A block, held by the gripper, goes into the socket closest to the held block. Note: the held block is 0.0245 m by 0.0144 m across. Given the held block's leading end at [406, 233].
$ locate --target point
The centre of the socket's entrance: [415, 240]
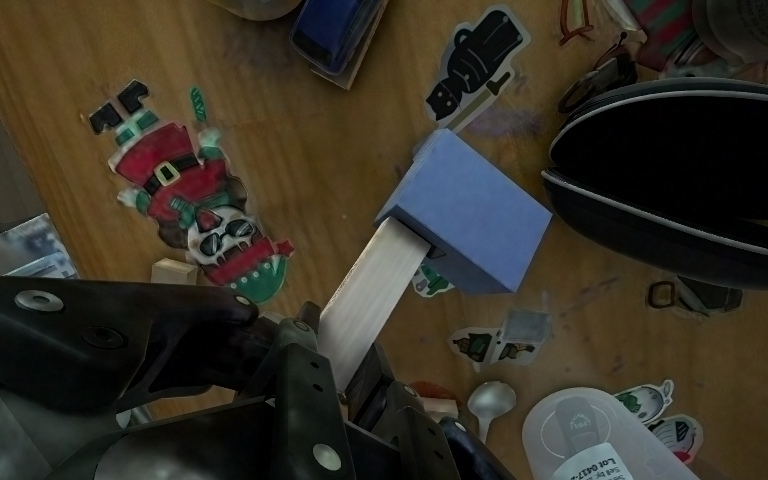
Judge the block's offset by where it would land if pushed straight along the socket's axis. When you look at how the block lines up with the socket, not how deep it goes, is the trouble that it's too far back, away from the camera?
No
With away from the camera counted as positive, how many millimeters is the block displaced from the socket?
-4.9 mm
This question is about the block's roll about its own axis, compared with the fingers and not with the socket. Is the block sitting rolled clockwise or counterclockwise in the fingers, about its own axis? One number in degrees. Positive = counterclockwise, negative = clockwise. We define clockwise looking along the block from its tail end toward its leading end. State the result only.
2
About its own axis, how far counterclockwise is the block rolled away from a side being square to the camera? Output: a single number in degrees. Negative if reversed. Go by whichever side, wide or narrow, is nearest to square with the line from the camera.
-10
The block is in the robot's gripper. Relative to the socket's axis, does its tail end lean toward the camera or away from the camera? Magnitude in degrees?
away, 1°
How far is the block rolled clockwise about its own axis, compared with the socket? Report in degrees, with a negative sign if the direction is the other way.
-1
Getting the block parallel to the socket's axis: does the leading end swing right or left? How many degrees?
0°
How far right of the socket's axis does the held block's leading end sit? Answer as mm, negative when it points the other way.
-5.8
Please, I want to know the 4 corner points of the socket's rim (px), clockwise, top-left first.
[388, 228], [400, 220], [445, 253], [429, 258]
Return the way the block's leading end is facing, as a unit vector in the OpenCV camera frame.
[0.52, -0.79, 0.31]
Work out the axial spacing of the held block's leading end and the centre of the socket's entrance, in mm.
1.3 mm
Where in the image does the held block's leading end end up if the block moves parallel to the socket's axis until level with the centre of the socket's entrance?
[407, 231]
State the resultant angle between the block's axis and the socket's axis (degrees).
1°
